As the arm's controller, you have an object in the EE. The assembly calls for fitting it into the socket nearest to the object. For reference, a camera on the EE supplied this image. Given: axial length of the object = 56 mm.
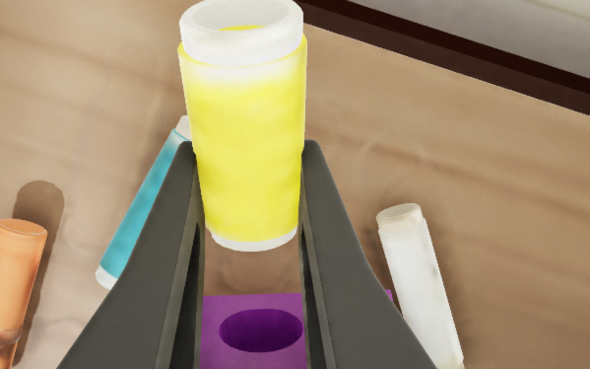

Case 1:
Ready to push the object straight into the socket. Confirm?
Not yet. Swing the object's rear end 7.8° away from the camera, pivoting on its leading end. Move the object 0.31 cm toward the camera. Then slide it straight in.
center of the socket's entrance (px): (261, 330)
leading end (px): (254, 232)
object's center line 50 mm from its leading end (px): (238, 44)
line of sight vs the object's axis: 35.9°
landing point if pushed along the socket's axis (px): (261, 319)
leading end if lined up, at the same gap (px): (253, 243)
